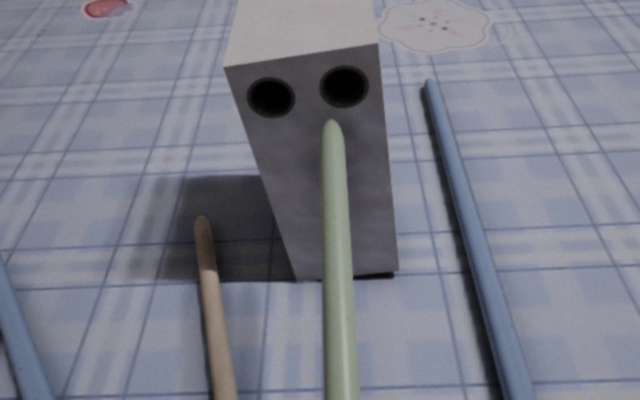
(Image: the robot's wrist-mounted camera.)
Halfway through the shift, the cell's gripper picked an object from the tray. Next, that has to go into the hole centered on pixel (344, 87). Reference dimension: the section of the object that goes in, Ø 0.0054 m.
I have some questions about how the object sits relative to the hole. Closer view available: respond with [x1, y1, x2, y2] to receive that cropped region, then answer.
[260, 60, 450, 250]
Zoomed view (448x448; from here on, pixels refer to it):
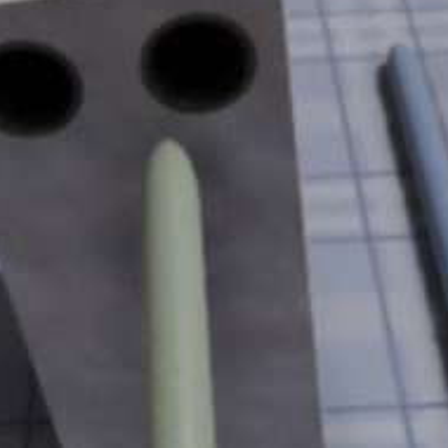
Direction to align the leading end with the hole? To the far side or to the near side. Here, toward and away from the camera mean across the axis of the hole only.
near side
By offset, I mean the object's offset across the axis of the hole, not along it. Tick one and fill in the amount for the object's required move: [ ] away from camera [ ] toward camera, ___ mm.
Toward camera, 7.0 mm
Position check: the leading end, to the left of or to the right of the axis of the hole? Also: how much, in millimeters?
3.1 mm left
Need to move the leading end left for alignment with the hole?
no
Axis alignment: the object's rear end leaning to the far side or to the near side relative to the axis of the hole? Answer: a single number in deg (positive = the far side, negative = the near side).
+14
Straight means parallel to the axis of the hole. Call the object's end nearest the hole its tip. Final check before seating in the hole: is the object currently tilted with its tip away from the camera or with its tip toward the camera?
It is tilted with its tip 14° toward the camera.
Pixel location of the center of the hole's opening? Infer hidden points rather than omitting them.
(198, 65)
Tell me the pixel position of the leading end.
(167, 142)
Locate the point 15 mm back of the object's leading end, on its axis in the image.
(172, 280)
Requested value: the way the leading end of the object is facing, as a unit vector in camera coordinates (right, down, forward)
[-0.02, -0.86, 0.51]
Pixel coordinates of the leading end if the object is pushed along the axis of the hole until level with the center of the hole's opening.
(166, 132)
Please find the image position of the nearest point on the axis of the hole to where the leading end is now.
(198, 75)
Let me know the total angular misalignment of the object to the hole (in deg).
14
